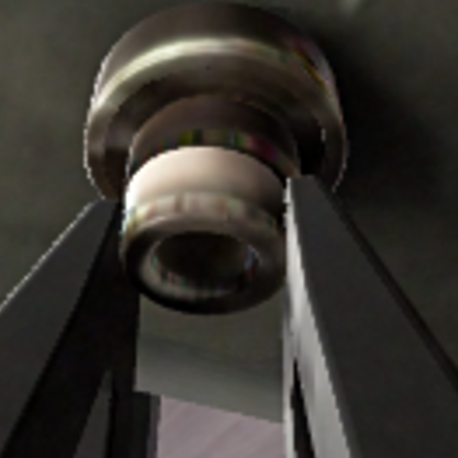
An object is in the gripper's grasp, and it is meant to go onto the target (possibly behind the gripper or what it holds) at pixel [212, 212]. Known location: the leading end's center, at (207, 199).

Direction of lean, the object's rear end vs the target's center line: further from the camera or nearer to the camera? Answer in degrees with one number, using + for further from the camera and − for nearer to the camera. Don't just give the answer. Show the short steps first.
If it were straight, the object would be seen about 47° from end-on
It's seen about 47° from end-on
Its rear end leans 47 - 47 = 0°
=> 0

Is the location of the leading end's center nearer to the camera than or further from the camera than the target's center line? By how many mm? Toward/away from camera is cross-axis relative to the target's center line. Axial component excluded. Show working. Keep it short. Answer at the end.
Leading end at (207, 199), target at (212, 212)
Gap along the axis ≈ 0.9 mm
Pushed straight on, it lands at (207, 193)
Its miss has a component of 19.3 px nearer to the camera
Scale that way ≈ 6.52 px/mm
Offset = 19.3 / 6.52 = 3.0 mm
=> Nearer, 3.0 mm
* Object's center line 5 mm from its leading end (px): (205, 238)
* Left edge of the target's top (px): (121, 210)
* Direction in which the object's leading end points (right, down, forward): [0.07, -0.70, 0.71]
